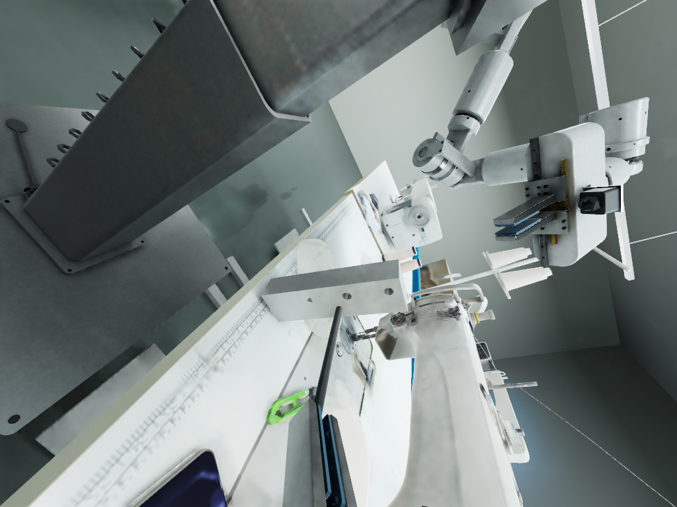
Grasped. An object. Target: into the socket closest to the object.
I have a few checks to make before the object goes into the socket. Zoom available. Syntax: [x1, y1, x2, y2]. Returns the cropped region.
[280, 250, 380, 350]
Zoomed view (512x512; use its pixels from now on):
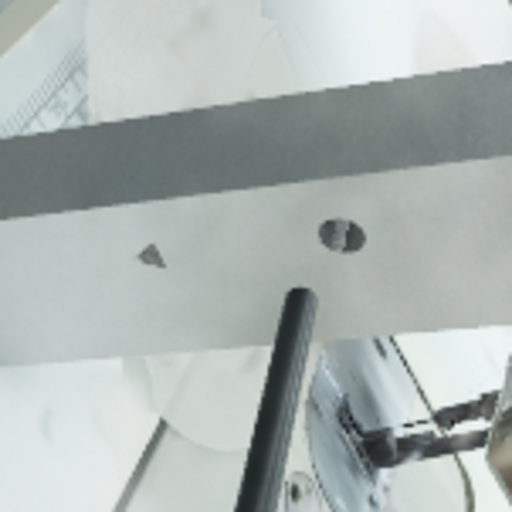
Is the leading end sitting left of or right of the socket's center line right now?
left
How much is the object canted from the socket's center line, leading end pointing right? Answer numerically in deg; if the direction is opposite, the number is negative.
-1
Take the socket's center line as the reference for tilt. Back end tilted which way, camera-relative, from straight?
Toward the camera.
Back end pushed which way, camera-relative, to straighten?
Away from the camera.
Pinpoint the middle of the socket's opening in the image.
[341, 236]
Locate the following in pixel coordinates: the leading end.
[301, 300]
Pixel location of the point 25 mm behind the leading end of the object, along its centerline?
[284, 377]
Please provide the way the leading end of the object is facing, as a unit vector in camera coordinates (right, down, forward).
[0.13, -0.38, 0.92]
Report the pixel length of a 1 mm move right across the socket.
4.5
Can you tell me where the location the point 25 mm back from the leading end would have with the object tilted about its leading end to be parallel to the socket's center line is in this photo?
[278, 398]
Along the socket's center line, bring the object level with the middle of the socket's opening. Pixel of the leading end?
[319, 225]
